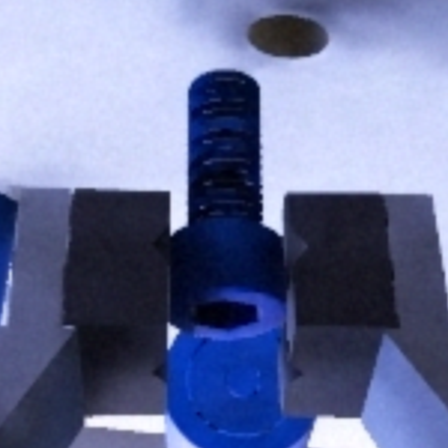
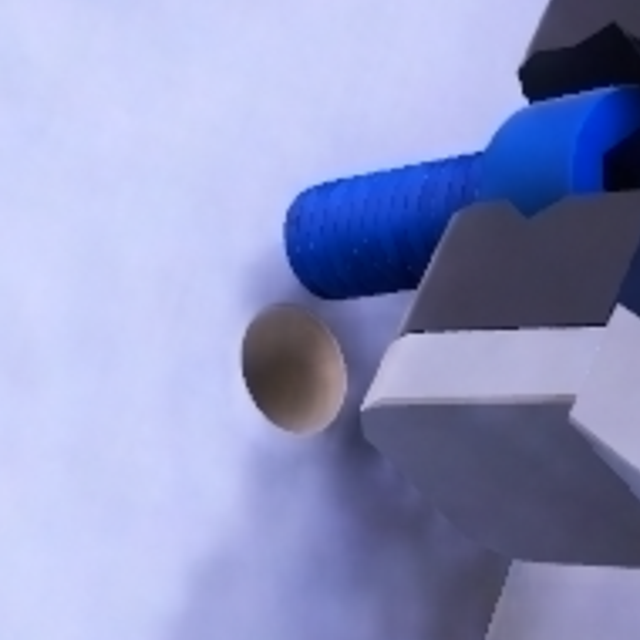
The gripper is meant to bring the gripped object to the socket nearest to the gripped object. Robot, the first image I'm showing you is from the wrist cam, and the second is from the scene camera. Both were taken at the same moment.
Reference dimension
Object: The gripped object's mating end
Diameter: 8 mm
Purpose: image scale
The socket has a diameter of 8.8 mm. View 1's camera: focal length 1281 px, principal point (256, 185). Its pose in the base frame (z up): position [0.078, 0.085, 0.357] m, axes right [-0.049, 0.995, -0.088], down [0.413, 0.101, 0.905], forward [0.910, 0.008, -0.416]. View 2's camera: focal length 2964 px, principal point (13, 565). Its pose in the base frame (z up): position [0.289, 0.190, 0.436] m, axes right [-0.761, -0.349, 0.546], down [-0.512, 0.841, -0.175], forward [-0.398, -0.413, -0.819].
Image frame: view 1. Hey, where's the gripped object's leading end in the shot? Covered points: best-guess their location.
(223, 87)
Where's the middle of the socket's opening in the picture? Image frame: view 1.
(287, 38)
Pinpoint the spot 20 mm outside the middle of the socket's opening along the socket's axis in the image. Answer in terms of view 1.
(272, 203)
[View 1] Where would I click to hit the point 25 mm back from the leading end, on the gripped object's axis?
(225, 288)
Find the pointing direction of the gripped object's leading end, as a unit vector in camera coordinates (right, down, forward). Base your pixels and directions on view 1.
[-0.02, -0.86, 0.52]
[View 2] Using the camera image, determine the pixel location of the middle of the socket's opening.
(295, 368)
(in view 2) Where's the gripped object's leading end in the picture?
(328, 242)
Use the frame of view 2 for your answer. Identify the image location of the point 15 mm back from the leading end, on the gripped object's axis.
(488, 214)
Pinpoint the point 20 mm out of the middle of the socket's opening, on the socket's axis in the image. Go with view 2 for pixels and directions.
(494, 295)
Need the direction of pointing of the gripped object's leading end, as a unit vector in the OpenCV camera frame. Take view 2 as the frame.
[-0.59, 0.03, 0.81]
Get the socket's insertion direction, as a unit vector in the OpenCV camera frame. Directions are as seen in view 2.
[-0.55, 0.18, 0.82]
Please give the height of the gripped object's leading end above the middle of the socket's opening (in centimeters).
0.49 cm
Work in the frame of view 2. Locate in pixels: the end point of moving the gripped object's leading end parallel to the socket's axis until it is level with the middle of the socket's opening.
(283, 260)
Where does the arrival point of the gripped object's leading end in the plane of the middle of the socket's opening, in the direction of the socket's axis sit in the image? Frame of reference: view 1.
(228, 50)
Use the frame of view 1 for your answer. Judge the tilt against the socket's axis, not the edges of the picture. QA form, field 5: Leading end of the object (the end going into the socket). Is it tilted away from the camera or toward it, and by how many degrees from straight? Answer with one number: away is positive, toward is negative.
7°
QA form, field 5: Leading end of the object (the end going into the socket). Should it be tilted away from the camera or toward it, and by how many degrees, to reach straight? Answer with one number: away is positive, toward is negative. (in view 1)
-7°
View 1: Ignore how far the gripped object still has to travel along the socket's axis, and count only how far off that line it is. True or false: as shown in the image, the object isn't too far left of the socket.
False
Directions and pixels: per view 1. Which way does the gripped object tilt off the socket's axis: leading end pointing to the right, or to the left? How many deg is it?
left, 6°
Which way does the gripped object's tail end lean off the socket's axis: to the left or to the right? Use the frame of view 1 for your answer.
right
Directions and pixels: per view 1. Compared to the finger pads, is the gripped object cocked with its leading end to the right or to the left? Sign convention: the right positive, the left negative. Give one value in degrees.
0
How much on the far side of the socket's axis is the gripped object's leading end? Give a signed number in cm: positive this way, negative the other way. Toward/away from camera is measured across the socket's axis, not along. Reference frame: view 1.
0.39
